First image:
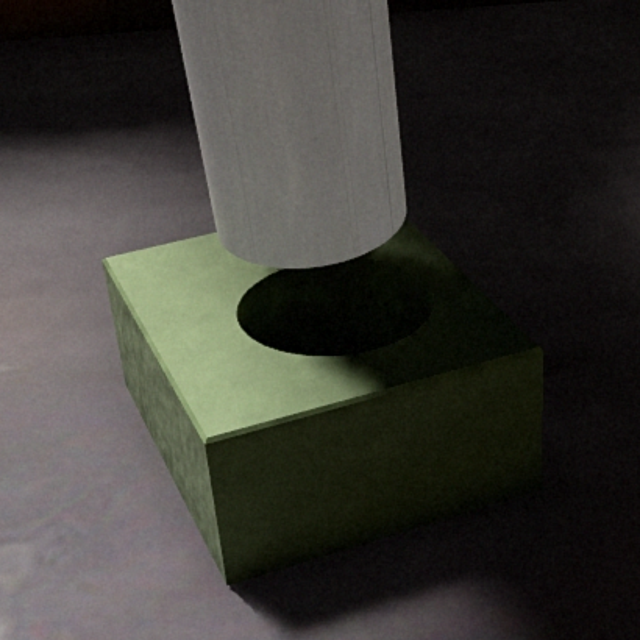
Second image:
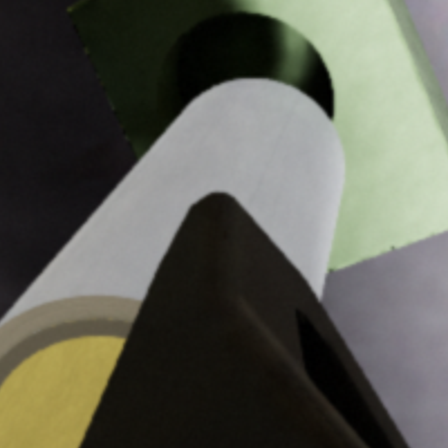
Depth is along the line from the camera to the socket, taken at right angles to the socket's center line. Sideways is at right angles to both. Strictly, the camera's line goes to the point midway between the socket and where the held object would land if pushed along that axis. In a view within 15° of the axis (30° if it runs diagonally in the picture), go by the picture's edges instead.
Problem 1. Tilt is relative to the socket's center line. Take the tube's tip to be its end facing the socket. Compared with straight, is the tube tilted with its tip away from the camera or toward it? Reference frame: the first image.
It's tilted with its tip away from the camera.
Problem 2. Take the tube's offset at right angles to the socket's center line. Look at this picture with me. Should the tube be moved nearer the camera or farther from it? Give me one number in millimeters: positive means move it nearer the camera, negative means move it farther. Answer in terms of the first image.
+8.5 mm
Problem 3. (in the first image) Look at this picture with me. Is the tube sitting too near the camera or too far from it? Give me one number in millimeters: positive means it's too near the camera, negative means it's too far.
-8.5 mm
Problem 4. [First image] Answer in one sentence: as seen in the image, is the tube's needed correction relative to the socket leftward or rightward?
Its needed correction is rightward.
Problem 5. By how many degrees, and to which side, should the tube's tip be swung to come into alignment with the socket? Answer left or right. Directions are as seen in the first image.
2.5 degrees, left
